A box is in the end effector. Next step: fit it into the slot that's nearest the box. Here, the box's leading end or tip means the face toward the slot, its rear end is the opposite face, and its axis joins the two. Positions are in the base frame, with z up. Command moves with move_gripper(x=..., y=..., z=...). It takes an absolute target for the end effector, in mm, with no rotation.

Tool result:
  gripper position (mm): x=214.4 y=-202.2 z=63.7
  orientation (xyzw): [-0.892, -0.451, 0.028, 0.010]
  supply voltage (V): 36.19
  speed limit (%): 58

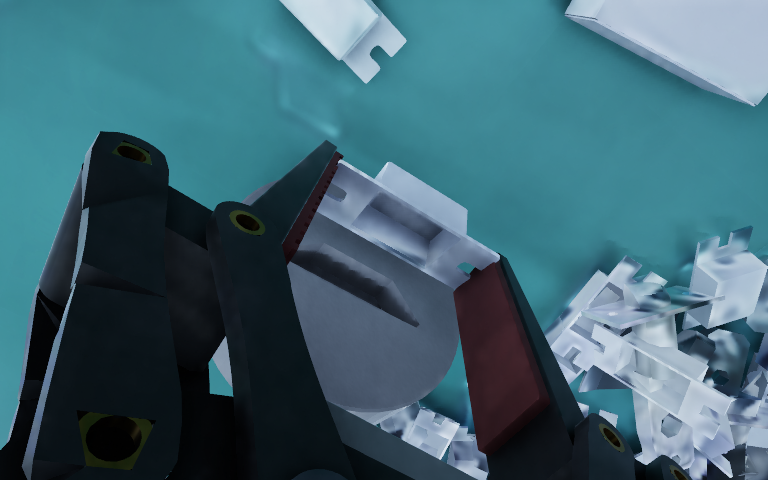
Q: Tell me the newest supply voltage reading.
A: 36.19 V
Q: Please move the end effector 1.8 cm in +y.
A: move_gripper(x=214.4, y=-184.2, z=63.7)
